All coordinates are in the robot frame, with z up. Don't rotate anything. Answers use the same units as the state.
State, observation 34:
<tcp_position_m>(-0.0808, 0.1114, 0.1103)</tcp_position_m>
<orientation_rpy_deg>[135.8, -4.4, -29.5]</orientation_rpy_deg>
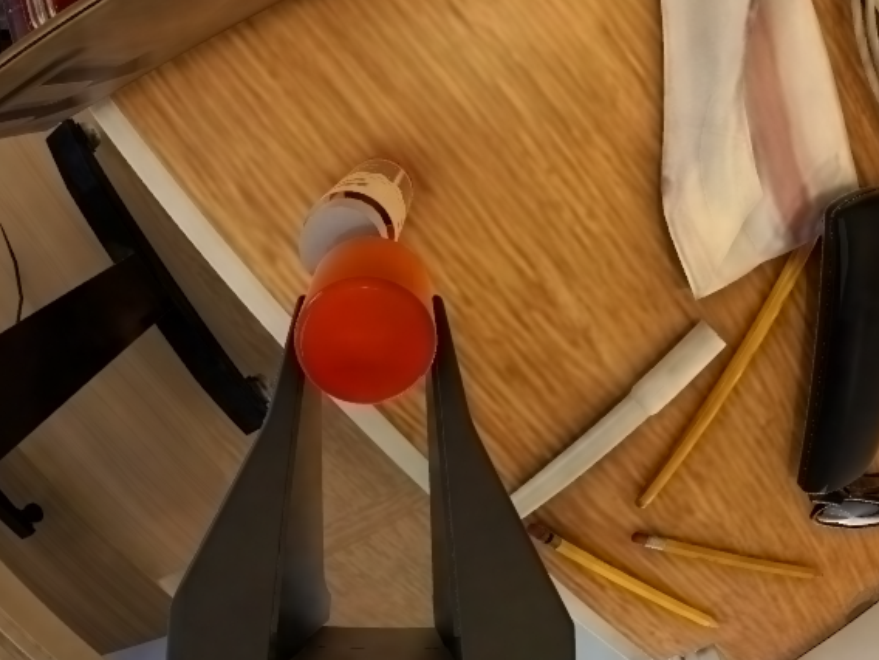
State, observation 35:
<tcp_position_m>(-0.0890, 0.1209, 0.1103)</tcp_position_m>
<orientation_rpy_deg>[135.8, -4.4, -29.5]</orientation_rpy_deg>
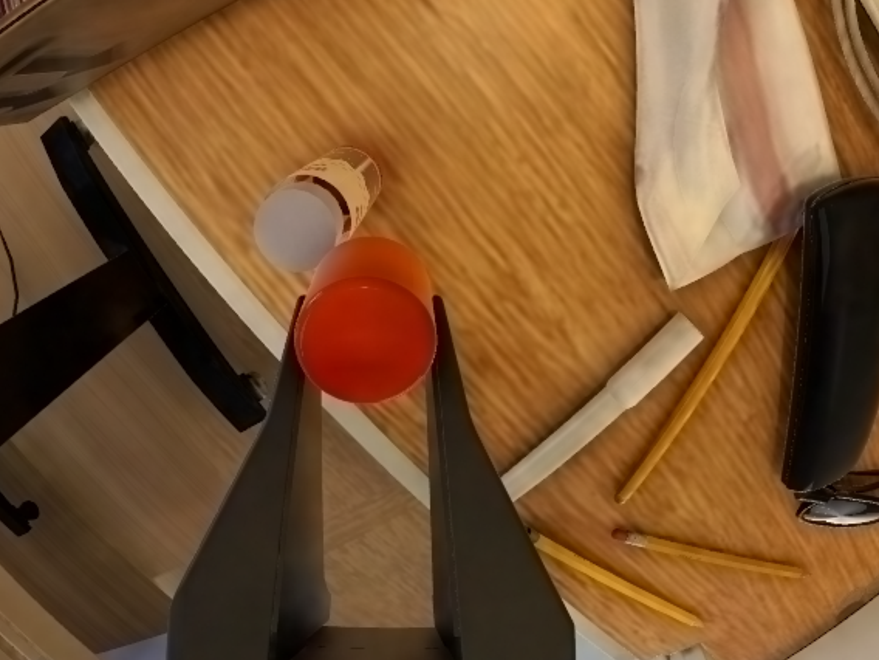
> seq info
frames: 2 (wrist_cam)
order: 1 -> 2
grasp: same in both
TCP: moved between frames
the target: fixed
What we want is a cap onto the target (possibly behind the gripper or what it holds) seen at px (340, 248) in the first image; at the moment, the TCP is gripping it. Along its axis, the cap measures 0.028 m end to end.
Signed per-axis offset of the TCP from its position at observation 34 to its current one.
(-0.0082, 0.0095, 0.0000)

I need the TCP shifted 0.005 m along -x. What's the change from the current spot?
(-0.0050, 0.0000, 0.0000)
